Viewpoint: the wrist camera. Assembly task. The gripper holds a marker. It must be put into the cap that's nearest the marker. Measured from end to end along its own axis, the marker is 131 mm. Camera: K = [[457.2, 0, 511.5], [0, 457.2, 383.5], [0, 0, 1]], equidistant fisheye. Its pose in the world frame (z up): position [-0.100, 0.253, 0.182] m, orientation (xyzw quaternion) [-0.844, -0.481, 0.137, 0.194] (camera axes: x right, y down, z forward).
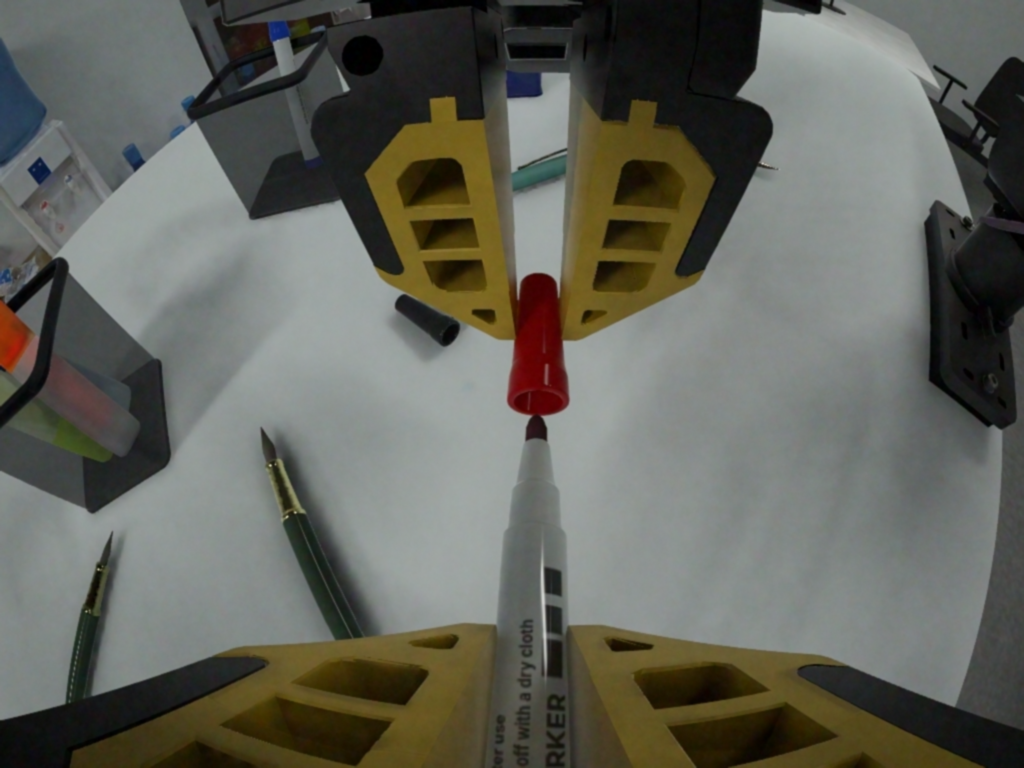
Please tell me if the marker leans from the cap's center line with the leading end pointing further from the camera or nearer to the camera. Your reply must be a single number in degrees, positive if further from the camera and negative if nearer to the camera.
16
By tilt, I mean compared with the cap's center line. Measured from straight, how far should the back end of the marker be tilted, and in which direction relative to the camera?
16°, away from the camera
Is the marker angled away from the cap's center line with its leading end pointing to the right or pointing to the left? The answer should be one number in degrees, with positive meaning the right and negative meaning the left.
0
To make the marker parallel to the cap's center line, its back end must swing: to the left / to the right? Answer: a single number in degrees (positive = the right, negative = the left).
0
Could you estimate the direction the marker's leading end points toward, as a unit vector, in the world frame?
[-0.80, 0.50, -0.33]
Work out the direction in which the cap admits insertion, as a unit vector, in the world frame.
[-0.85, 0.53, -0.05]
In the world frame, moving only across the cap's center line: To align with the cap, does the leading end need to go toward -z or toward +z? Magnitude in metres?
0.0005 m -z
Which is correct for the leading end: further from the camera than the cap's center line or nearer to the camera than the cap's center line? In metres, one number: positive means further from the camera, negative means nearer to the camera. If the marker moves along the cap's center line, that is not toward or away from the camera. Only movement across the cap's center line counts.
-0.0005
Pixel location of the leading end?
(536, 415)
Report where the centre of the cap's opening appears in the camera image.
(538, 402)
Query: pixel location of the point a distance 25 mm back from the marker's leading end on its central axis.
(535, 517)
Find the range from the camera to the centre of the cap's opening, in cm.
10.1 cm
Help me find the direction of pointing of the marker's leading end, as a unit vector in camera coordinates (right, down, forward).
[0.05, -0.69, 0.72]
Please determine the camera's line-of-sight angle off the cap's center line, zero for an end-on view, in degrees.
62
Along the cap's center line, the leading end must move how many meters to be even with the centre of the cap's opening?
0.0034 m
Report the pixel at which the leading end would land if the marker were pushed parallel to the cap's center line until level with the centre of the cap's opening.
(536, 401)
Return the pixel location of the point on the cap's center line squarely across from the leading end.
(538, 416)
